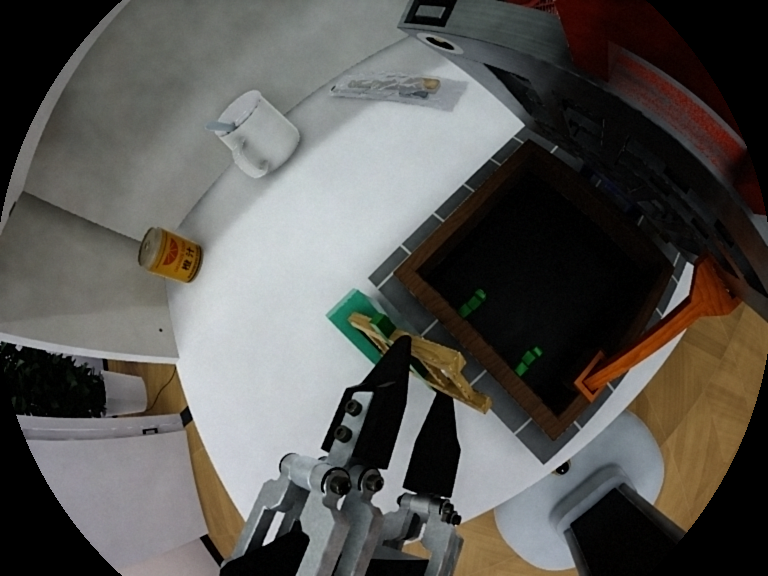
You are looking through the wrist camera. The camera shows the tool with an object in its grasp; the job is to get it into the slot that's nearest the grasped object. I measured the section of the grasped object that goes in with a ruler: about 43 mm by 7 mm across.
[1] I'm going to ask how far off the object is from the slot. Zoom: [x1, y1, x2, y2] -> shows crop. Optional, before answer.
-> [310, 240, 520, 450]
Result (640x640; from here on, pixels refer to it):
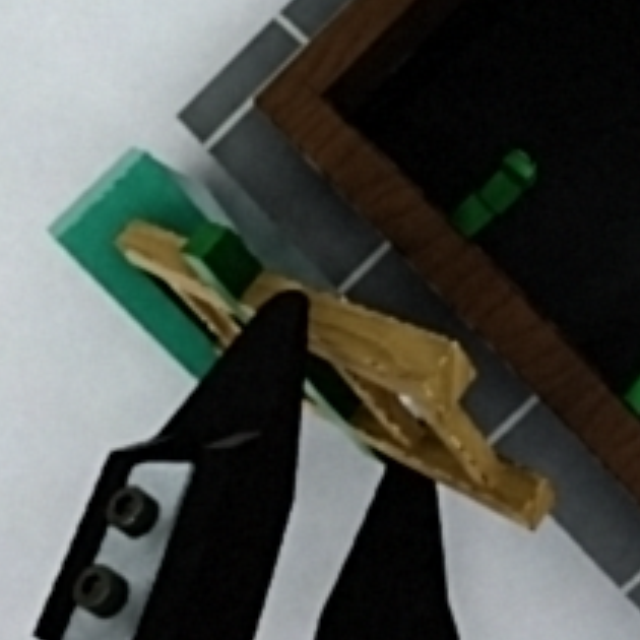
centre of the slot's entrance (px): [189, 294]
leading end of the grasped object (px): [183, 295]
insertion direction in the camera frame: [-0.35, -0.06, 0.94]
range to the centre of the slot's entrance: 18.7 cm
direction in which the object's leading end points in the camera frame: [-0.52, -0.09, 0.85]
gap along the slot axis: 5 mm
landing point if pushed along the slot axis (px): [176, 289]
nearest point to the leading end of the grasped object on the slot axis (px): [196, 299]
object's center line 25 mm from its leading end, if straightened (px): [222, 325]
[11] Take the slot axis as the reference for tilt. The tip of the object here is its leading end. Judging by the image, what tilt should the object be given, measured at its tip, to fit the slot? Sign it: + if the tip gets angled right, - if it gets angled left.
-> 11°
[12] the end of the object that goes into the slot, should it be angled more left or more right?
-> right
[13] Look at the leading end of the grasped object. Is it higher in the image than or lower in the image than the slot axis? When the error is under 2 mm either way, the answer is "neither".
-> neither
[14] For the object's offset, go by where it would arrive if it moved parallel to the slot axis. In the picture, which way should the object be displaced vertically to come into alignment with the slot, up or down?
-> Down
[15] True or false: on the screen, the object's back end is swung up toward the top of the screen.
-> False
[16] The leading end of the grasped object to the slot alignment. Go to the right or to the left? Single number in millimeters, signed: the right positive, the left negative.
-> +3
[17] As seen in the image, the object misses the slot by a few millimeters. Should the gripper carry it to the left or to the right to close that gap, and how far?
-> To the right, 3 mm
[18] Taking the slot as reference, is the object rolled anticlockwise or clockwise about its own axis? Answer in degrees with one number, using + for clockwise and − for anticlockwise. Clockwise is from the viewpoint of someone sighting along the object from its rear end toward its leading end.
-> 0
